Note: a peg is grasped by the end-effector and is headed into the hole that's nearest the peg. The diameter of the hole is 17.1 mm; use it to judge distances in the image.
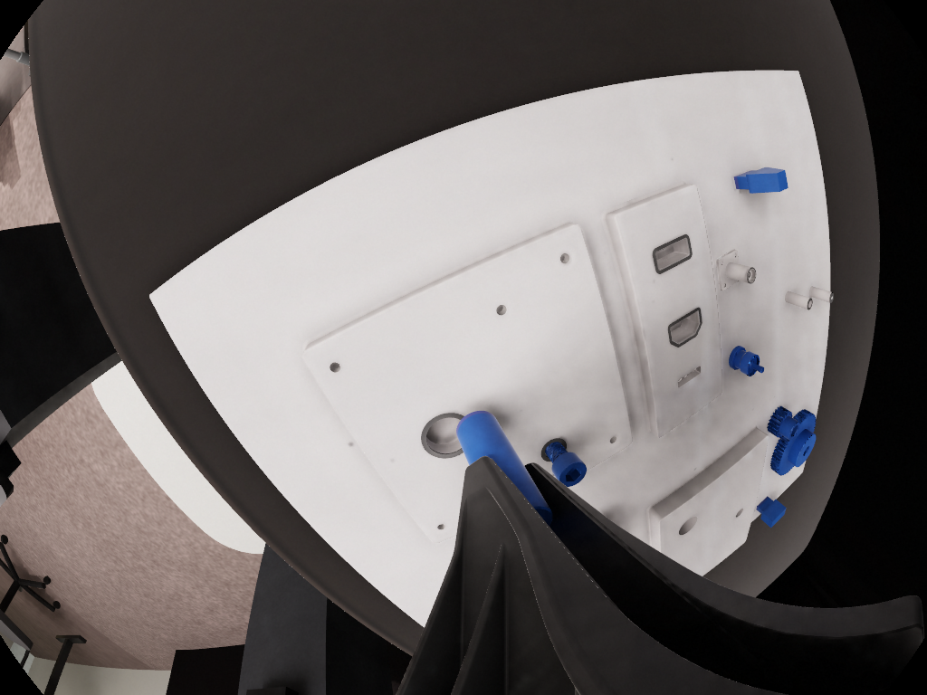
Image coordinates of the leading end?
(476, 427)
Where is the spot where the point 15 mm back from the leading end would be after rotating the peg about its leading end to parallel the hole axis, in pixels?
(487, 450)
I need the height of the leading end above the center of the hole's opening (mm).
7.1 mm
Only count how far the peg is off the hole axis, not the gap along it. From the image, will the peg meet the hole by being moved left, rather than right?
Yes
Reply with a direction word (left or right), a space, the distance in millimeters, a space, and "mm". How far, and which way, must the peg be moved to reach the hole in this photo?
left 11.3 mm
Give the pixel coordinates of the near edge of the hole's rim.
(440, 419)
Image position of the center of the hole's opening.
(448, 436)
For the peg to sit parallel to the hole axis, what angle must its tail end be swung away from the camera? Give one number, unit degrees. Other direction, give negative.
-5
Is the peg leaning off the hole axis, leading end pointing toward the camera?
Yes
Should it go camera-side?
No.
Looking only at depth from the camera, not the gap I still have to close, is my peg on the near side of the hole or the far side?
It's on the near side.
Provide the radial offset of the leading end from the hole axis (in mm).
11.9 mm
